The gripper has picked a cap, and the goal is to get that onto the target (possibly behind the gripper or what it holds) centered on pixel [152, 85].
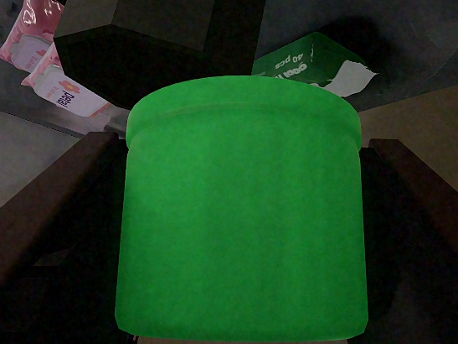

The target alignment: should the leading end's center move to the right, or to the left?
left
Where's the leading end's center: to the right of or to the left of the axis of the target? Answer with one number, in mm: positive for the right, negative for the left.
13.0
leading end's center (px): (243, 131)
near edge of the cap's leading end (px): (271, 75)
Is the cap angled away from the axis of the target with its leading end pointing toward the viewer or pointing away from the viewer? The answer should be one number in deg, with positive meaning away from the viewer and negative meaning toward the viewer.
3.1
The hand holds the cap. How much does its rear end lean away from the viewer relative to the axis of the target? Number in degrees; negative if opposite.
-3.1
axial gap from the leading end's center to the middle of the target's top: 2.5 mm
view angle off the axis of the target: 66.3°
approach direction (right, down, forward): [0.18, -0.94, 0.30]
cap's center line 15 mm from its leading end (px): (242, 244)
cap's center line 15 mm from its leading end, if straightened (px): (222, 242)
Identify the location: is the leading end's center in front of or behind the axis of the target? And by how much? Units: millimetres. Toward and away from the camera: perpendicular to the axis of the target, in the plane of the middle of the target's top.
1.9 mm behind
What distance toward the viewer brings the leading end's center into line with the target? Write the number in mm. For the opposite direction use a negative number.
1.9
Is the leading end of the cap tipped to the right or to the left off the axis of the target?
left
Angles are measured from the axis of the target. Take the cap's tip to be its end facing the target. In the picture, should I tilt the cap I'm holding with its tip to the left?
No
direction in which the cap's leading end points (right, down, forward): [0.02, -0.95, 0.33]
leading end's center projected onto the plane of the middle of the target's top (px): (246, 114)
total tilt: 9.6°
